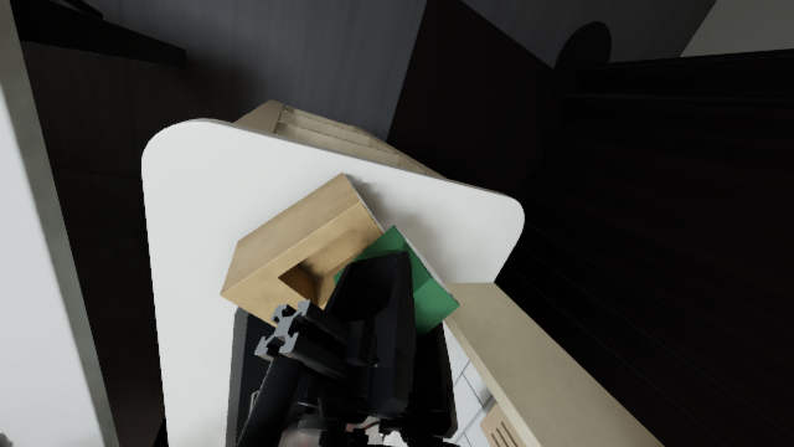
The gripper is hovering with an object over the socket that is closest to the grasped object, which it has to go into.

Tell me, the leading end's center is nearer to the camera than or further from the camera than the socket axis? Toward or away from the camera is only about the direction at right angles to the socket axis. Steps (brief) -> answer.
Leading end at [378, 263], socket at [334, 269]
Gap along the axis ≈ 10.4 mm
Pushed straight in, it lands at [372, 252]
Its miss has a component of 2.7 px nearer to the camera
Scale that way ≈ 1.46 px/mm
Offset = 2.7 / 1.46 = 1.8 mm
Answer: nearer

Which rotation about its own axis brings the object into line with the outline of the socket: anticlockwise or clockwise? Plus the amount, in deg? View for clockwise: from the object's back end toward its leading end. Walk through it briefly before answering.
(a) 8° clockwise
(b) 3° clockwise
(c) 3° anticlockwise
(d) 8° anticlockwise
Across its leading end, its midline runs from [350, 287] to [407, 239]
Matched to the socket, that would run from [347, 285] to [410, 242]
So it's rolled about 8° anticlockwise
Answer: a

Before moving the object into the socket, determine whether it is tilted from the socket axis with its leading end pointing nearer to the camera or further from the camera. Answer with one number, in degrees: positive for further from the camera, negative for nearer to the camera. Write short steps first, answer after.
If it were straight, the object would be seen about 42° from end-on
It's seen about 43° from end-on
Its back end leans 43 - 42 = 1° further from the camera, so its leading end points nearer to the camera
Answer: -1

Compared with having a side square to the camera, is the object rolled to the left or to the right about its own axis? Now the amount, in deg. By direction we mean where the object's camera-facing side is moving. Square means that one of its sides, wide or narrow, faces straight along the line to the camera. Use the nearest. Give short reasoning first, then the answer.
Across its leading end, its midline runs from [350, 287] to [407, 239]
Square to the camera, that would run from [343, 281] to [412, 246]
So it's rolled about 18° to the left
Answer: left, 18°
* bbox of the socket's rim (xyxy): [276, 226, 383, 308]
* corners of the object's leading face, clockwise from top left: [332, 276], [393, 224], [419, 252], [365, 297]
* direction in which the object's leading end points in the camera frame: [-0.37, -0.48, 0.80]
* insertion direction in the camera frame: [-0.37, -0.47, 0.80]
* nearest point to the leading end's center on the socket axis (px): [337, 283]
